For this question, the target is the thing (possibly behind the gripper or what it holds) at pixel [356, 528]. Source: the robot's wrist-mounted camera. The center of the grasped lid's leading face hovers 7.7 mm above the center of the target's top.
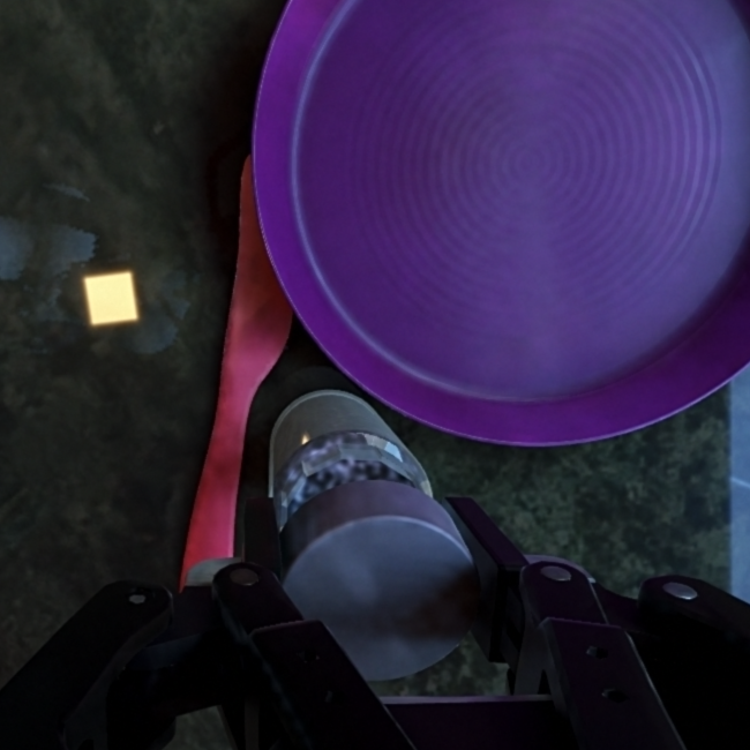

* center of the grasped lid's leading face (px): (365, 561)
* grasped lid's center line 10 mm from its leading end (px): (374, 589)
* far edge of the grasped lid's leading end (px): (390, 631)
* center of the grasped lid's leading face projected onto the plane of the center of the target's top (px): (361, 549)
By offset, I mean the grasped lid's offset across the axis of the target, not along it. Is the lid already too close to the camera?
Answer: No
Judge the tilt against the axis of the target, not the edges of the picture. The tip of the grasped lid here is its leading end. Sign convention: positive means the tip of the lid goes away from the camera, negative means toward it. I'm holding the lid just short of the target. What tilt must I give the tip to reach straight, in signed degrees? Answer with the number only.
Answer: 14
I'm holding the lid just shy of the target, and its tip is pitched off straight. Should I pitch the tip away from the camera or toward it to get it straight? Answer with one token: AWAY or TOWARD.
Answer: AWAY
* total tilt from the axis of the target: 14°
